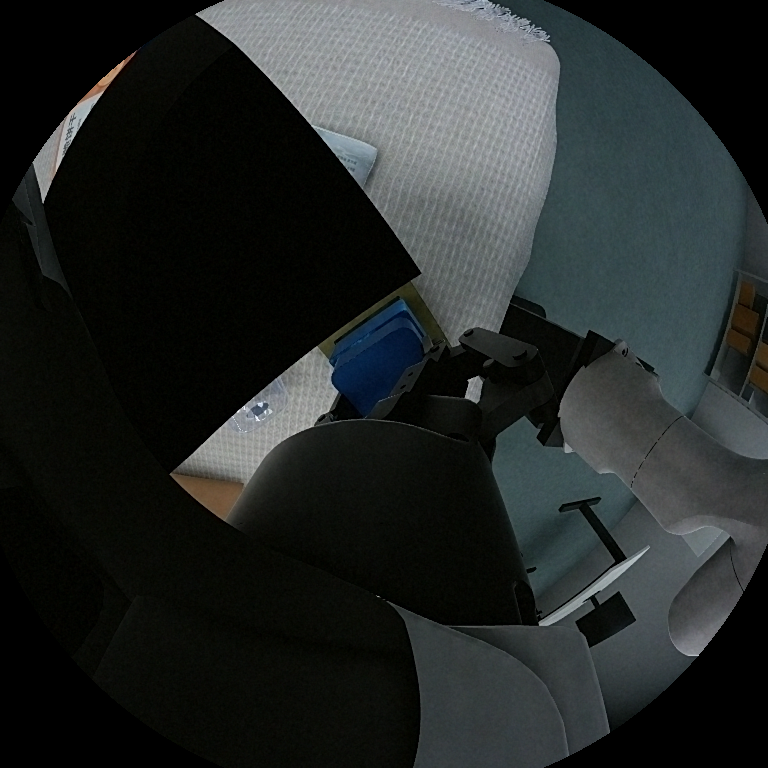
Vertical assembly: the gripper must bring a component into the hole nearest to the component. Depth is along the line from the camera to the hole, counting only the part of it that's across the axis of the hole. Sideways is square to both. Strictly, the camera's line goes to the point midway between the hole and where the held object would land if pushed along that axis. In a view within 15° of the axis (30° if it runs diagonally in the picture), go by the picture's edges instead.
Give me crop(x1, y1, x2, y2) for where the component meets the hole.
crop(280, 250, 490, 460)
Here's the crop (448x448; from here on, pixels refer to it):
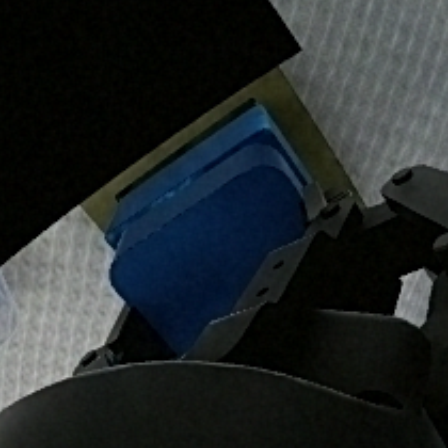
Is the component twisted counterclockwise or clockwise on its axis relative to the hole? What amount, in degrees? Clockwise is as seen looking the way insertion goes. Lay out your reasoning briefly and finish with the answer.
Across its leading end, its midline runs from [169, 262] to [308, 173]
Matched to the hole, that would run from [168, 262] to [309, 173]
So it's rolled about 1° counterclockwise
So: 1° counterclockwise
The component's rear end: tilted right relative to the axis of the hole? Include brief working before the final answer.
Leading end at [237, 219]
50 mm back along its center line: [241, 280]
If it were straight, that would be at [264, 277]
The difference has a component of 22.3 px left
At about 3.26 px/mm, that's 22.3 / 3.26 = 6.8 mm
Its rear end leans asin(6.8 / 50) = 8° that way, so its leading end points right
So: no
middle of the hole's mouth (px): [229, 210]
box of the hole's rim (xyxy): [113, 96, 337, 311]
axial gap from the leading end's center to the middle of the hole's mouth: 11.0 mm
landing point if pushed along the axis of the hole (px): [232, 209]
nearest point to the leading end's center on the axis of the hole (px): [234, 220]
